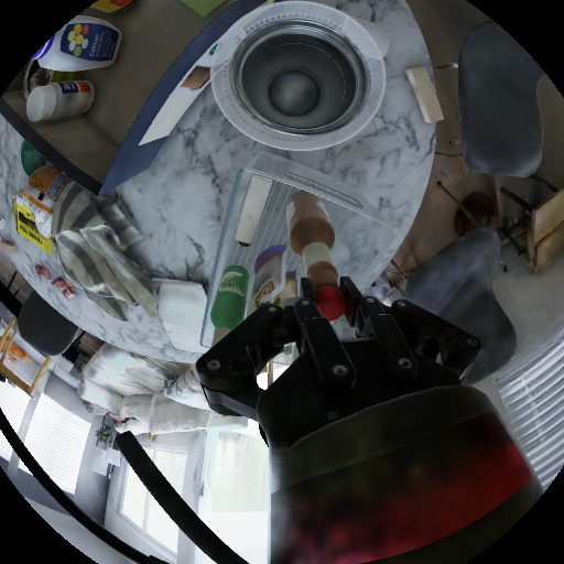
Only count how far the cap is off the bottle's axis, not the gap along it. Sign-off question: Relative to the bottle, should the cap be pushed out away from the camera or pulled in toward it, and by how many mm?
Out away from the camera, 1.9 mm
